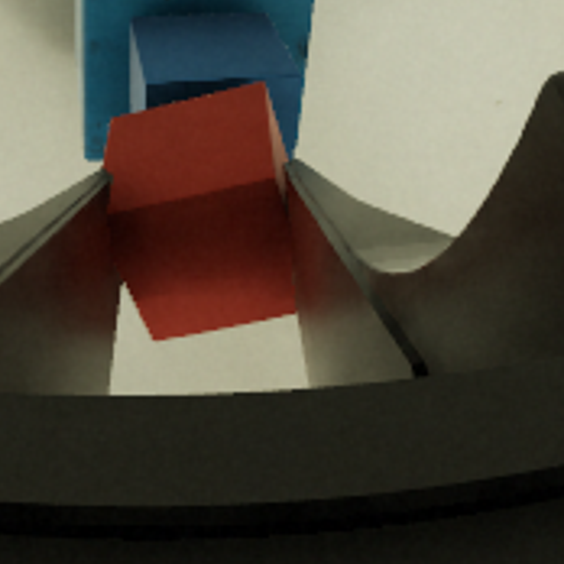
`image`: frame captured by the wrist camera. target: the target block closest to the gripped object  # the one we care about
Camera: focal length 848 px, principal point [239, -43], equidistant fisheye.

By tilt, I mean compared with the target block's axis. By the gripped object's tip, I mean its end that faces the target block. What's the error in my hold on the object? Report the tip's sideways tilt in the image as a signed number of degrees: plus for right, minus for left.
10°
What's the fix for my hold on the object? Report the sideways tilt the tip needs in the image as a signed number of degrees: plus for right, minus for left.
-10°
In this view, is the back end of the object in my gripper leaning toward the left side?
Yes
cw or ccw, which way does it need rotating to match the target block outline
cw
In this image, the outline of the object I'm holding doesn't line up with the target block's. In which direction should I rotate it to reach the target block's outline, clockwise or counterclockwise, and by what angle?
Clockwise, 18°.
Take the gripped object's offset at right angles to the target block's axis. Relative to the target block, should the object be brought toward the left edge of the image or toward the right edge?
It should be brought toward the right edge.
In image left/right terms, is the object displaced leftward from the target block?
Yes
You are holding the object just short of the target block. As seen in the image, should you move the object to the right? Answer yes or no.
Yes
